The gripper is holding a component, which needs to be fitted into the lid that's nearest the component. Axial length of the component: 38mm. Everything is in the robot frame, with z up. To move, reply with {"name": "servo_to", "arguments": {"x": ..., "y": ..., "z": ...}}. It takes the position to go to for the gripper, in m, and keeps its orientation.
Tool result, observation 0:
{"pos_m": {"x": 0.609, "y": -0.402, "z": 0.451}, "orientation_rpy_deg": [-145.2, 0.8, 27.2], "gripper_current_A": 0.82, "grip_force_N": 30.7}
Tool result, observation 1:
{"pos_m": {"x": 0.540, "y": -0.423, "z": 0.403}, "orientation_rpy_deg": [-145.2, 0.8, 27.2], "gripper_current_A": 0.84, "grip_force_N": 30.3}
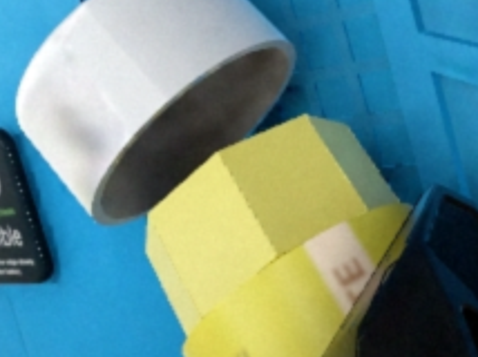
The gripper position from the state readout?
{"x": 0.540, "y": -0.423, "z": 0.403}
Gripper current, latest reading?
0.84 A
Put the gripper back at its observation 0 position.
{"name": "servo_to", "arguments": {"x": 0.609, "y": -0.402, "z": 0.451}}
